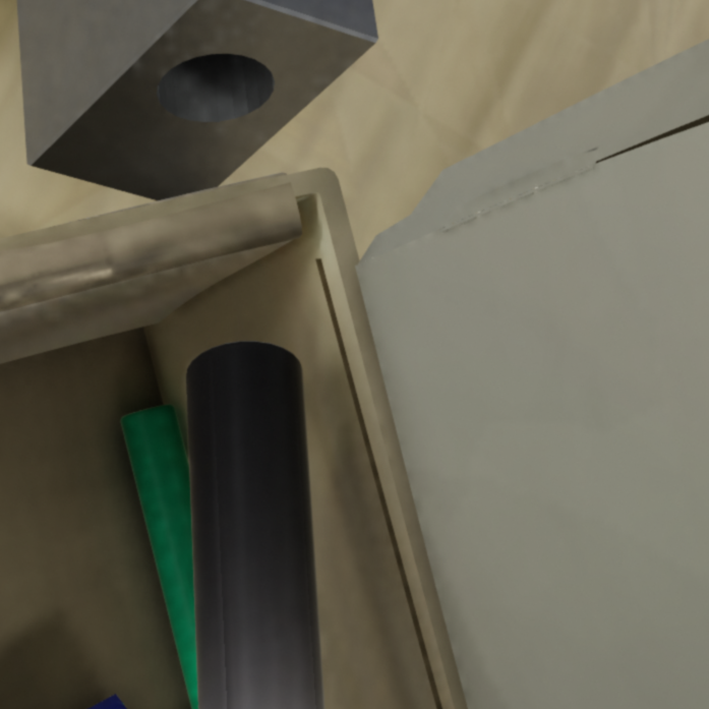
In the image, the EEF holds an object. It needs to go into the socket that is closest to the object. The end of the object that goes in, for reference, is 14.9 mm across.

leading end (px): (244, 368)
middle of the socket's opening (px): (215, 88)
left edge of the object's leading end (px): (185, 373)
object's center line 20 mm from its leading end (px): (251, 508)
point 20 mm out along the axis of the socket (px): (229, 209)
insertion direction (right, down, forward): [-0.11, -0.81, 0.57]
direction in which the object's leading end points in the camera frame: [-0.06, -0.80, 0.60]
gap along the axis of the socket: 4.68 cm
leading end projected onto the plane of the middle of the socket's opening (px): (211, 72)
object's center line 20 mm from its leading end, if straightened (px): (259, 509)
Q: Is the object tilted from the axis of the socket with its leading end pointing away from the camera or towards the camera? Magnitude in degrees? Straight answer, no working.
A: 1° away
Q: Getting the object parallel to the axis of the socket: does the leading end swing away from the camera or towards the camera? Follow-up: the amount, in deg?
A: 1° towards
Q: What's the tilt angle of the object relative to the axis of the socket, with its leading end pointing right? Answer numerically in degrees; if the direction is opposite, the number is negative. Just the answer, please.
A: 3
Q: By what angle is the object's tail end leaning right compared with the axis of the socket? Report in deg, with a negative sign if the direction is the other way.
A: -3
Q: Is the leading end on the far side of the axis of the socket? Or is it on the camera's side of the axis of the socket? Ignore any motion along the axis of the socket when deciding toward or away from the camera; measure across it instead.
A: camera's side
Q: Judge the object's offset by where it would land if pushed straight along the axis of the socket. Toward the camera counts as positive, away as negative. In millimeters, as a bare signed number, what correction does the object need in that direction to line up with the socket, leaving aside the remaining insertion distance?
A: -3.9
